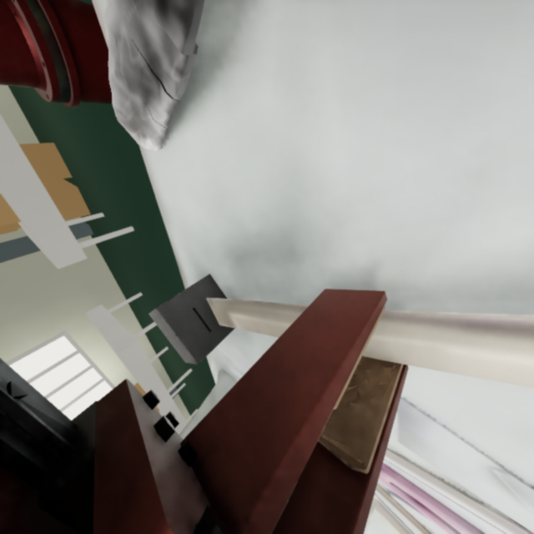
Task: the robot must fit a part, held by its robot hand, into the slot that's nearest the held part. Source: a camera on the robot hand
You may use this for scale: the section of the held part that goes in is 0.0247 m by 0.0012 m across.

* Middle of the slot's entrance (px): (202,320)
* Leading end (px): (213,311)
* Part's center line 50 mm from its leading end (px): (254,316)
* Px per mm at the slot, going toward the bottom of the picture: 1.2
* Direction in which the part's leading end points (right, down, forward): [-0.70, 0.10, 0.71]
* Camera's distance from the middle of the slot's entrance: 18.6 cm
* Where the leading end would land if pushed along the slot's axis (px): (204,314)
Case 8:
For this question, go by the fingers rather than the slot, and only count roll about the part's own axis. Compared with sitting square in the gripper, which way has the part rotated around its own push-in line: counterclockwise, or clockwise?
It has rotated clockwise, by 7 degrees.
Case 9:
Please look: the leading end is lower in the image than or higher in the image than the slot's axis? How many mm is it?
Higher, 3.9 mm
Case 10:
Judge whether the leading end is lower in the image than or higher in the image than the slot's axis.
Higher
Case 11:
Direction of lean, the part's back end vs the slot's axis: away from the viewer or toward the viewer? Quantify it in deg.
Away, 4°
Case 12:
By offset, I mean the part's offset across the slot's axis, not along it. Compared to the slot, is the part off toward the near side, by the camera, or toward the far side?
Toward the far side, 3.4 mm.
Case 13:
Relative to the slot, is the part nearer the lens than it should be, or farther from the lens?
Farther
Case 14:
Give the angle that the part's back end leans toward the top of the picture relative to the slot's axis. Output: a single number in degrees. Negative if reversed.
-13
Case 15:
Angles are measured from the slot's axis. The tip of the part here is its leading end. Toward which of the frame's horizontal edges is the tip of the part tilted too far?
Toward the top edge
